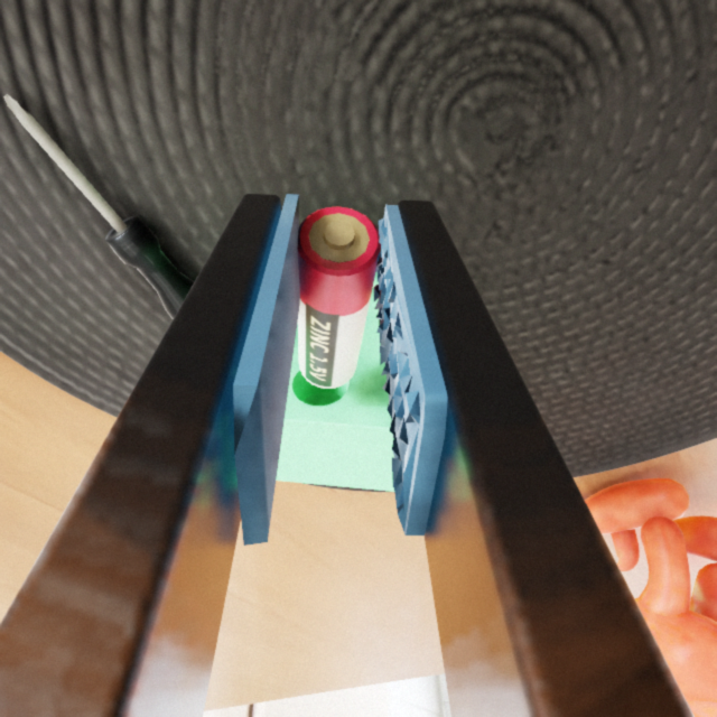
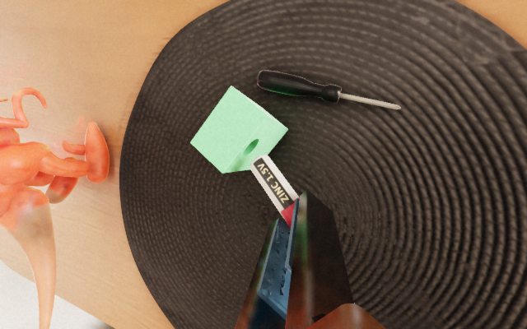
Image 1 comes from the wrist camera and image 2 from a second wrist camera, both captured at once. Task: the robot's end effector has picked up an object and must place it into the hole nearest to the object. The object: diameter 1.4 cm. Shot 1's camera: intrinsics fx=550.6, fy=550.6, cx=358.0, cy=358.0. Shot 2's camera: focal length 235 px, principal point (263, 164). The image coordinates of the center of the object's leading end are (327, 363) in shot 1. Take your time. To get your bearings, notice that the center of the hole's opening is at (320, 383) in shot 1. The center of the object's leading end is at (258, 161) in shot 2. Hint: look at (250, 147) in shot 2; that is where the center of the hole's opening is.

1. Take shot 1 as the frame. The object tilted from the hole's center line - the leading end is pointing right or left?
Left
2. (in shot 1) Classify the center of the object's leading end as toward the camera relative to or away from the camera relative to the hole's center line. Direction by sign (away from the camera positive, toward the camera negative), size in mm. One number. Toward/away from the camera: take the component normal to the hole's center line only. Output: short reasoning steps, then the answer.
Shot 1: leading end at (327, 363), hole at (320, 383)
Shot 2: leading end at (258, 161), hole at (250, 147)
Let g be the gap along the axis, d the offset away from shot 1's camera, and s the offset to the right in shot 1
s ≈ 2.3 mm
In shot 1 it looks 4.6 mm out along the axis: 0.65 g + 0.76 d - 0.01 s = 4.6
In shot 2 it looks 9.4 mm out along the axis: 0.96 g + 0.26 d + 0.12 s = 9.4
Solving: g = 10.2 mm, d = -2.7 mm
Answer: -2.7
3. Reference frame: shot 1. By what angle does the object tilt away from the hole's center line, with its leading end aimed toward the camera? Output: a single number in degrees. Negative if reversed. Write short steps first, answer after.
If it were straight, the object would be seen about 43° from end-on
It's seen about 25° from end-on
Its tail end leans 43 - 25 = 18° toward the camera, so its leading end points away from the camera
Answer: -18
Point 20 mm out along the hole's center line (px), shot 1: (314, 328)
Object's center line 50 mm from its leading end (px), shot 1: (339, 235)
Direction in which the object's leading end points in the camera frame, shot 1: [-0.09, 0.43, 0.90]
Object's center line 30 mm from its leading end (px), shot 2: (285, 199)
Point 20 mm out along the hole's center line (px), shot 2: (273, 167)
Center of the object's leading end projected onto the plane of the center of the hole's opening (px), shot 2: (247, 150)
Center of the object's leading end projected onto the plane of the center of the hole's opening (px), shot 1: (330, 390)
